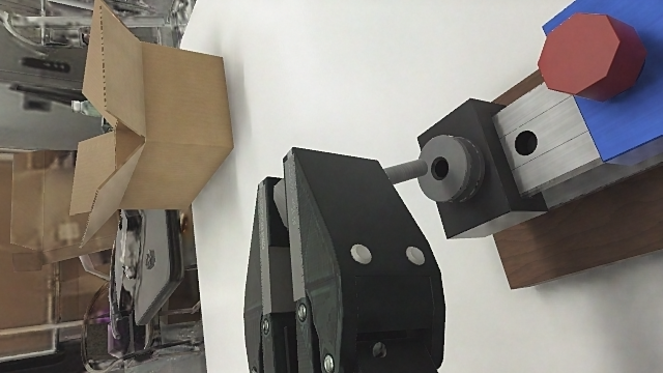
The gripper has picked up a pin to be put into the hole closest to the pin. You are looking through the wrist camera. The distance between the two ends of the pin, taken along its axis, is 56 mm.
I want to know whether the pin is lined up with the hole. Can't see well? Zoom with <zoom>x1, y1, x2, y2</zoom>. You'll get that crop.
<zoom>350, 120, 460, 230</zoom>
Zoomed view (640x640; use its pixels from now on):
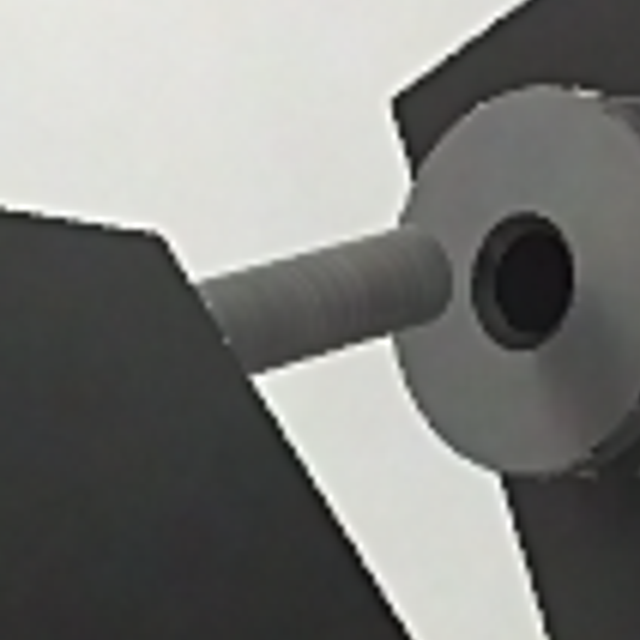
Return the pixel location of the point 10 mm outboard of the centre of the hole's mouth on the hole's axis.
[402, 272]
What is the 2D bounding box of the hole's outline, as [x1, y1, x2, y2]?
[478, 223, 566, 340]
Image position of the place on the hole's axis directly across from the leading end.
[419, 274]
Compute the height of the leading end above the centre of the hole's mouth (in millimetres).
8.6 mm
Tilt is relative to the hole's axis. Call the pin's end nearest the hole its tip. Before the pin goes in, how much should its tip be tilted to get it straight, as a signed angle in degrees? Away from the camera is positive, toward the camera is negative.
-5°
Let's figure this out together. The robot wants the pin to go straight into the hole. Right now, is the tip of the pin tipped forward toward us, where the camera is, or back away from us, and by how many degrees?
Back away from us, 5 degrees.
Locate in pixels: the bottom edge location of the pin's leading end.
[427, 322]
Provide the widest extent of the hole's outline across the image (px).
119 px
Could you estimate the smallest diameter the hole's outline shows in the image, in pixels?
88 px
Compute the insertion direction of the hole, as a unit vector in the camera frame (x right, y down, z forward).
[0.84, 0.03, 0.54]
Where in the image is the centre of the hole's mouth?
[522, 282]
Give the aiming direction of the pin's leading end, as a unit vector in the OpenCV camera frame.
[0.78, -0.21, 0.59]
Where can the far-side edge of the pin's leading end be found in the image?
[385, 270]
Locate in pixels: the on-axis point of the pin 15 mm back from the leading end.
[246, 322]
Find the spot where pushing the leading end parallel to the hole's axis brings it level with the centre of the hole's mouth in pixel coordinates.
[526, 280]
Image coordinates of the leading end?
[423, 272]
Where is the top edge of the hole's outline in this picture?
[527, 222]
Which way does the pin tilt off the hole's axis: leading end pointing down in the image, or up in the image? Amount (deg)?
Up, 14°
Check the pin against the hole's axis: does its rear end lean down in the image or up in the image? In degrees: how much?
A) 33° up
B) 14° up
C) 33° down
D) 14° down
D
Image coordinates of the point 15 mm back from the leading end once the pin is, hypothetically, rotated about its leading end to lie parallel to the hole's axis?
[229, 257]
